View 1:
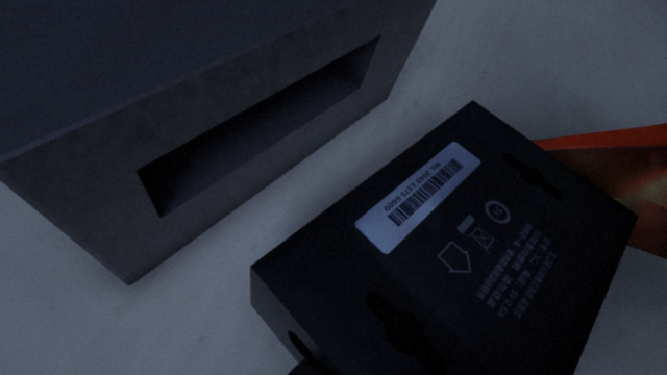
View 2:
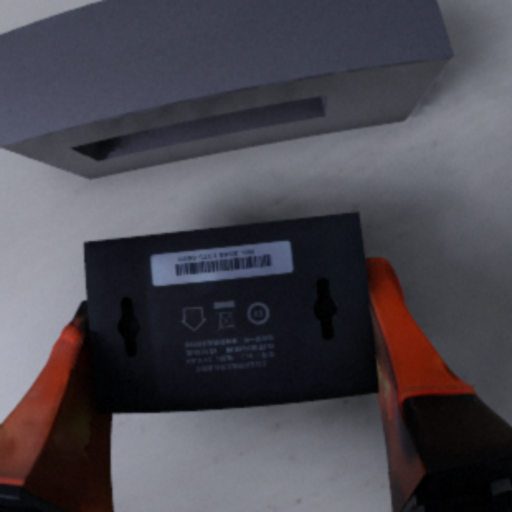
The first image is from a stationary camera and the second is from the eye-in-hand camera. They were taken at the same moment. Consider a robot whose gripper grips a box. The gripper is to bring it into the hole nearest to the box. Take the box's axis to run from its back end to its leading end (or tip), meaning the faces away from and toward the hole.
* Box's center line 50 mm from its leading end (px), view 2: [237, 394]
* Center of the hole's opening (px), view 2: [200, 129]
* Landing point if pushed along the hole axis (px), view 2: [204, 126]
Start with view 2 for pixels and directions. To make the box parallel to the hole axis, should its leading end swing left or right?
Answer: Left
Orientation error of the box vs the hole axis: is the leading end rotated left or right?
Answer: Right
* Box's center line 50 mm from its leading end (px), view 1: [542, 335]
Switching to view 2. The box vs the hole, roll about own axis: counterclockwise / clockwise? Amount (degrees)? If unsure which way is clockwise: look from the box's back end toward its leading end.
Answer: Clockwise, 3 deg
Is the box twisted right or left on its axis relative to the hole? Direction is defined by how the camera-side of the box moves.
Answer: Right
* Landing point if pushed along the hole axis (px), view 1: [288, 107]
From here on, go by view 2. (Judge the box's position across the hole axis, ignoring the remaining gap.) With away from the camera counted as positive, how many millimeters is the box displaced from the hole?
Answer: -2.7 mm
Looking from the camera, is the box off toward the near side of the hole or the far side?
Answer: Near side
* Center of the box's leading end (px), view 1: [377, 188]
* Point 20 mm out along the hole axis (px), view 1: [331, 161]
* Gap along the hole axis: 0.0344 m
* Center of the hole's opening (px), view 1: [282, 116]
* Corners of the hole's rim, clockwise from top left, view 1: [135, 170], [381, 34], [360, 87], [160, 218]
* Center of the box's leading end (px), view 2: [221, 233]
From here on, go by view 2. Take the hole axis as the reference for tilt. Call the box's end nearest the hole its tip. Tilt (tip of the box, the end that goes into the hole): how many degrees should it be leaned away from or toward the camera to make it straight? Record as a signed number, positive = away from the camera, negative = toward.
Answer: -5°
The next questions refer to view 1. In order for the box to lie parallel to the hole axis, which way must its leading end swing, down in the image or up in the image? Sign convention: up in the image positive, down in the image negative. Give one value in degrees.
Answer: 0
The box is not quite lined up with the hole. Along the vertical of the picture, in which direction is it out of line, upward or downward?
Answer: Upward
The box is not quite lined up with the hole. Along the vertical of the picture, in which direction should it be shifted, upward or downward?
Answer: Downward
